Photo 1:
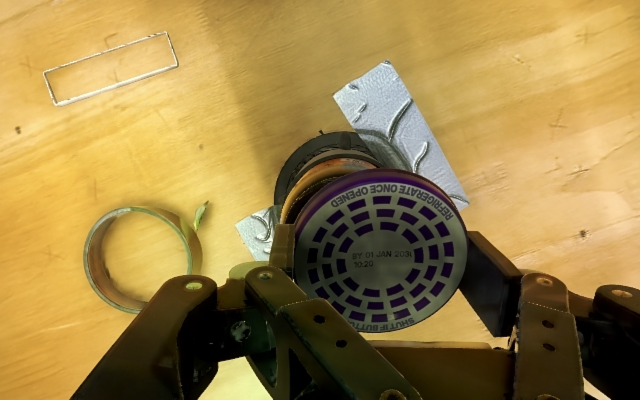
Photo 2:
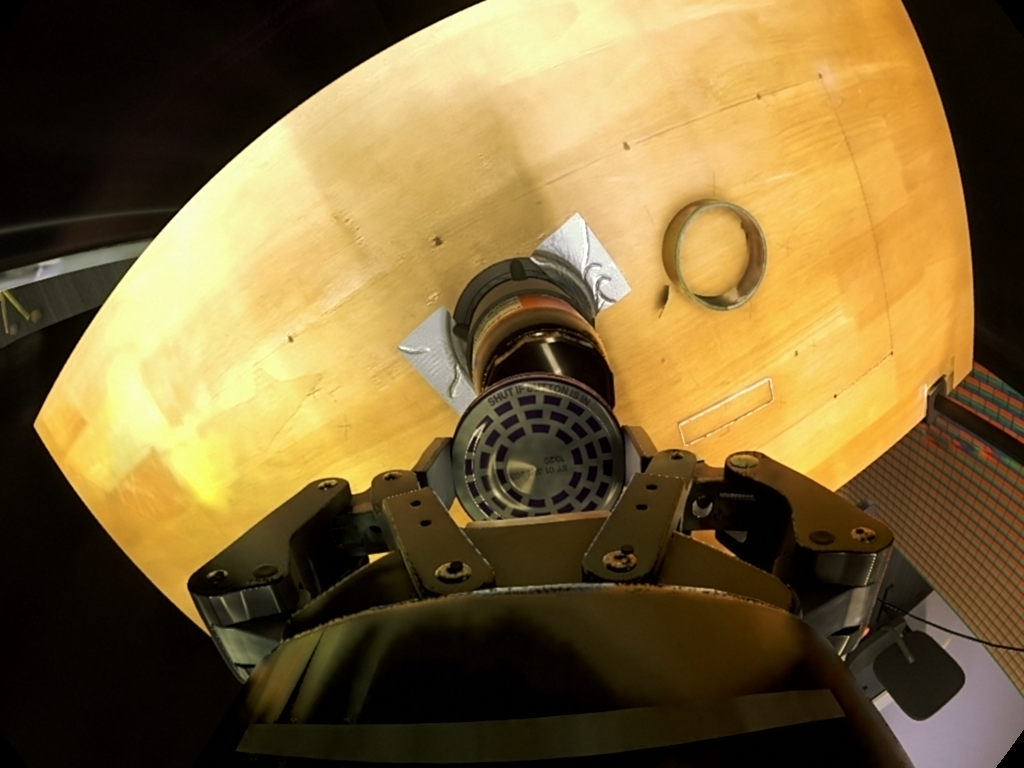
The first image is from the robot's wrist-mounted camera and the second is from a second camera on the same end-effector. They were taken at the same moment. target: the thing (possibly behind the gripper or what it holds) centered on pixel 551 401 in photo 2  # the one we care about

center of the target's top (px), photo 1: (345, 244)
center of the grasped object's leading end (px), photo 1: (376, 249)
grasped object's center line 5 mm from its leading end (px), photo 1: (378, 256)
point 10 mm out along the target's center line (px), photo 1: (346, 249)
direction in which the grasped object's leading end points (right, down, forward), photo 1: [-0.03, -0.40, 0.92]
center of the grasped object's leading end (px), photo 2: (538, 461)
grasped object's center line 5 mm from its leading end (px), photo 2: (538, 465)
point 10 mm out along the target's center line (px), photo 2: (555, 410)
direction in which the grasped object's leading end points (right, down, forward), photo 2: [0.05, -0.12, 0.99]
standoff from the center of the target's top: 36.2 mm
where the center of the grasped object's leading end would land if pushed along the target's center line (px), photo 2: (528, 418)
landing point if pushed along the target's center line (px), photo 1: (370, 230)
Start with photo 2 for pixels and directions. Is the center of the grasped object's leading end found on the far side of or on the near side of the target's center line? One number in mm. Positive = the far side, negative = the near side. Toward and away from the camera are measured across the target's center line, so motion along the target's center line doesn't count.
4.9
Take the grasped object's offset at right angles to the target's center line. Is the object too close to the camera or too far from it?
Too far
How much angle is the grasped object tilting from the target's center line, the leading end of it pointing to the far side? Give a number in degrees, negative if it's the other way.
16
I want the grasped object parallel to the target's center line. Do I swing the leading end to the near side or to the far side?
near side
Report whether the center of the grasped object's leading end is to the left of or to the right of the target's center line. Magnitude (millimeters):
12.0 mm left
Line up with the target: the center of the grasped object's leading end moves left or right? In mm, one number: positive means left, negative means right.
-12.0
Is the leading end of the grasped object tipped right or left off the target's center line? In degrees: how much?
2° right
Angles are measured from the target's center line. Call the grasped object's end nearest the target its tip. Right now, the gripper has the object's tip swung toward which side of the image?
Right
